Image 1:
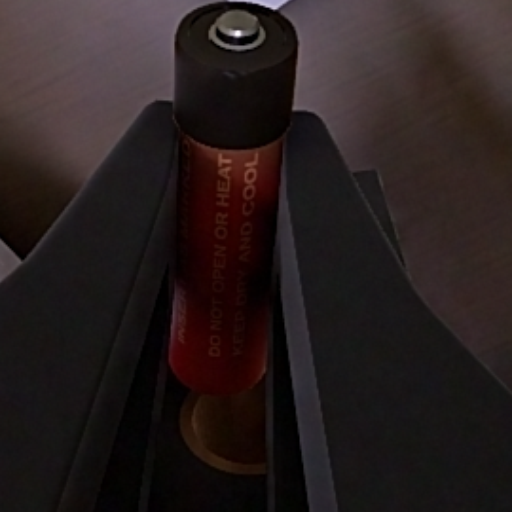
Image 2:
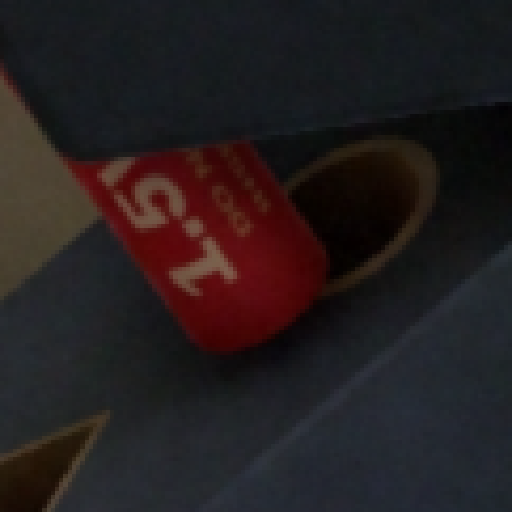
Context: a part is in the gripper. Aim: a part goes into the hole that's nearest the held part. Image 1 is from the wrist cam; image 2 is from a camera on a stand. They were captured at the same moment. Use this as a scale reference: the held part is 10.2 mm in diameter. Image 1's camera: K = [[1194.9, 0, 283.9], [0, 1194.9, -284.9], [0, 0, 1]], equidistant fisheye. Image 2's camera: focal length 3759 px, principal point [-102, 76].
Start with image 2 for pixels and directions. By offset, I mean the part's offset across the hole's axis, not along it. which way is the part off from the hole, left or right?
left
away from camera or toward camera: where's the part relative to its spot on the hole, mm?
toward camera, 4 mm
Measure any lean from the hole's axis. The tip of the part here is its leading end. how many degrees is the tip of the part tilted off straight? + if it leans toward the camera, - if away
+6°
